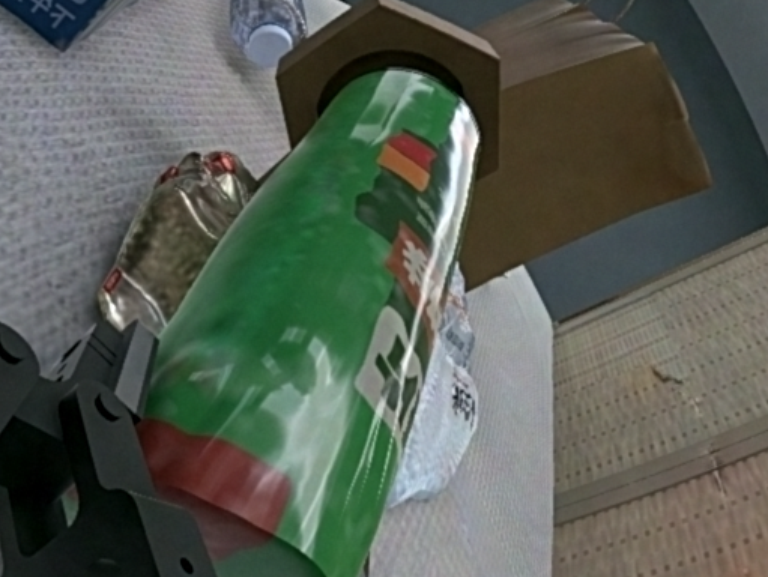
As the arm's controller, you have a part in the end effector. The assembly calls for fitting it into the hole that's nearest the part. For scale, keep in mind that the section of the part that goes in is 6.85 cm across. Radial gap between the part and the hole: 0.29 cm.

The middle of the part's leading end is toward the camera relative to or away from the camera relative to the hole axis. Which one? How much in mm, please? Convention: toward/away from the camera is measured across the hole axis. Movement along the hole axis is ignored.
Toward, 3.2 mm

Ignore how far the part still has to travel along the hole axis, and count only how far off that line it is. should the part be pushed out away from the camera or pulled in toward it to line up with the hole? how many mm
pushed out away from the camera, 3.2 mm

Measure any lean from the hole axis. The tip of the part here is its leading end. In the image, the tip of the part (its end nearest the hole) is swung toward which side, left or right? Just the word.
right

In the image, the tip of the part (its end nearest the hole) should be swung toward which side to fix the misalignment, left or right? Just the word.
left

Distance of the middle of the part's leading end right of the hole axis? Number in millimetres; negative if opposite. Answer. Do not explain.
+1.1

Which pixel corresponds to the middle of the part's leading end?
(401, 141)

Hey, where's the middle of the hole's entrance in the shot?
(394, 122)

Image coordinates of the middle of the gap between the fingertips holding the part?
(223, 452)

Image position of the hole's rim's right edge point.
(471, 110)

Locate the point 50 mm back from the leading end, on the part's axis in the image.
(375, 194)

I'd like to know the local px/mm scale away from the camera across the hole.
1.9

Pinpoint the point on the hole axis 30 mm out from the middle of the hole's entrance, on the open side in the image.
(400, 150)

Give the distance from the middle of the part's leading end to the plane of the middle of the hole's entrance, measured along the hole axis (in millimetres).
27.5 mm

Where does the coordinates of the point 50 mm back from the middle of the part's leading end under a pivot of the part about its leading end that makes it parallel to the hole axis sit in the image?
(413, 201)

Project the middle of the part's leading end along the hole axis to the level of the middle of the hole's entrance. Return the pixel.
(395, 115)

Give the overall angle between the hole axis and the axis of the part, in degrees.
16.5 degrees
